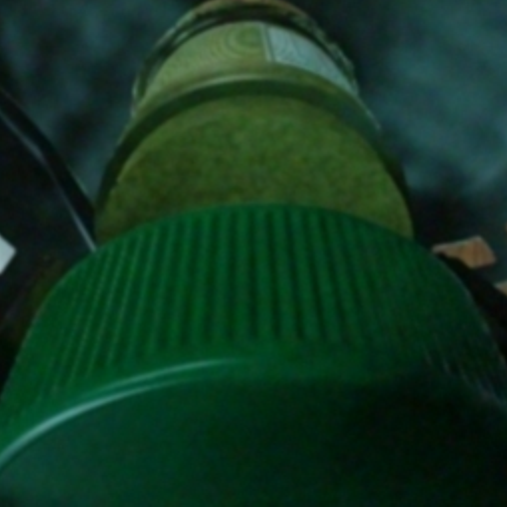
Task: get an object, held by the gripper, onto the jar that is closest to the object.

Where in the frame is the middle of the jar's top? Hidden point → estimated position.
(255,264)
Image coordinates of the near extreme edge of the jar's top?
(252,114)
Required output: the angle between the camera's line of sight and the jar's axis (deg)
38
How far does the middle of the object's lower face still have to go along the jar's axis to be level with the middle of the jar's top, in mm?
20.7 mm
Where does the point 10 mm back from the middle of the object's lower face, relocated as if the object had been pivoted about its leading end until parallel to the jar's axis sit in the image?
(259,456)
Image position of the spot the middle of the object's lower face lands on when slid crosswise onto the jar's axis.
(258,360)
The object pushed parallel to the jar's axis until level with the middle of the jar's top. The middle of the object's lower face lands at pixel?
(255,284)
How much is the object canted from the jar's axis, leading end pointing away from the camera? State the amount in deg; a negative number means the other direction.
-6
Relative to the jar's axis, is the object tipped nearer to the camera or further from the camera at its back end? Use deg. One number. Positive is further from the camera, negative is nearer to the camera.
6
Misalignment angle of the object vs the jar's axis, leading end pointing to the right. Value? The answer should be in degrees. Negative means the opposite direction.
0
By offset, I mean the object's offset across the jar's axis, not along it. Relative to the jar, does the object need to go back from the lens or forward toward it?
Forward toward the lens, 4.5 mm.
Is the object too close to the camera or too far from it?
Too far
